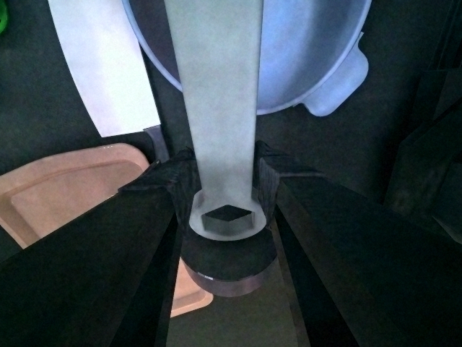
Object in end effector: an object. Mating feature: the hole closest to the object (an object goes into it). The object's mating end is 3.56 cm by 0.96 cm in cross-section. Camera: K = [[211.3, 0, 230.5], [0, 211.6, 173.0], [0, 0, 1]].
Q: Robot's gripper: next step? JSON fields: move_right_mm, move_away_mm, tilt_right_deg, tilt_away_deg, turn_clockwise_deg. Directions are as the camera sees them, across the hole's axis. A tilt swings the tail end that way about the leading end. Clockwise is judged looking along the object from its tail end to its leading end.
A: {"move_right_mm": -0.2, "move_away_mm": 8.4, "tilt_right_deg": 0, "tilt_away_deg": 0, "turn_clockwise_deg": -2}
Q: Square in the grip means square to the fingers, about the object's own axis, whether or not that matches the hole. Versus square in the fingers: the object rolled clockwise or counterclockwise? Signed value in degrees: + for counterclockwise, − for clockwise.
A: 0
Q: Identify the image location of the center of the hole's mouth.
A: (228,223)
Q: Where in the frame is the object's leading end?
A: (229,233)
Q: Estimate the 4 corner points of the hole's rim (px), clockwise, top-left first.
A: (195,216), (259,211), (263,230), (195,236)
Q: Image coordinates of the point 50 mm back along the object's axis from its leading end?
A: (225,167)
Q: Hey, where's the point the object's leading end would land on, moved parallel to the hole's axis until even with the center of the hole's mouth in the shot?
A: (229,236)
